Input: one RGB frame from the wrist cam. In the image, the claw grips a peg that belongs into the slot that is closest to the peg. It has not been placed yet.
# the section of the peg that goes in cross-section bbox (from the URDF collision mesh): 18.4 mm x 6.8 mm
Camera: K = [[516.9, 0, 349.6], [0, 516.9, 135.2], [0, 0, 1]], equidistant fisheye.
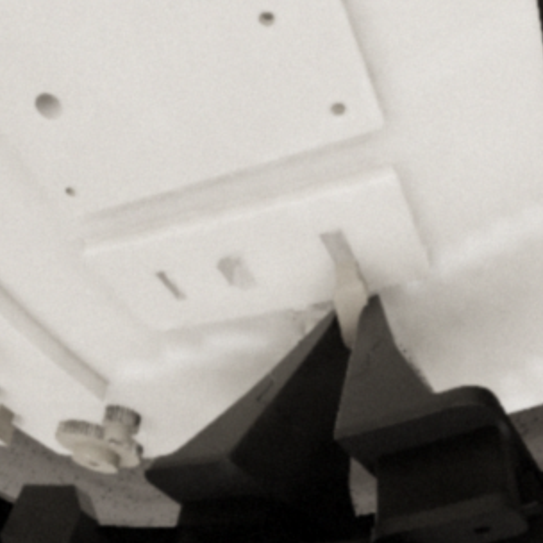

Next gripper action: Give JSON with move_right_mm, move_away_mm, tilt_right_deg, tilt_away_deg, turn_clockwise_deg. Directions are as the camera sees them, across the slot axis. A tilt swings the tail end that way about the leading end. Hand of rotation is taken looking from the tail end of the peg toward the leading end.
{"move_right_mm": -3.7, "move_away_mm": -7.5, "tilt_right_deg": -5, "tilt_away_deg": -7, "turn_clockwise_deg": -2}
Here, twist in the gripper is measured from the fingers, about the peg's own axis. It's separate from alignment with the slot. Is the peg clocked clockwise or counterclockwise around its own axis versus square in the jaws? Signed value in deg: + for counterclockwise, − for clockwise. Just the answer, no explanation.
-12
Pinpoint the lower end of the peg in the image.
(352, 275)
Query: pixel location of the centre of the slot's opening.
(339, 251)
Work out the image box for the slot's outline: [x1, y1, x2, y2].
[318, 229, 360, 272]
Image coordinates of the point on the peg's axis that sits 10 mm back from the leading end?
(356, 301)
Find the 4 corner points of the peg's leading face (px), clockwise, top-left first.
(334, 264), (354, 258), (368, 286), (349, 290)
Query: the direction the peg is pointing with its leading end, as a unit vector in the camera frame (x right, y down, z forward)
[-0.13, -0.66, 0.74]
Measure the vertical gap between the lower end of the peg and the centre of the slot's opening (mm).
4.1 mm
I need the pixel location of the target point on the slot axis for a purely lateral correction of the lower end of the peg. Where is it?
(340, 261)
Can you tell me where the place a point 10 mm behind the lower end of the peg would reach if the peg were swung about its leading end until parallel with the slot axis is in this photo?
(353, 299)
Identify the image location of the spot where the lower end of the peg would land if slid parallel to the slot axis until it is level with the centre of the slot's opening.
(351, 266)
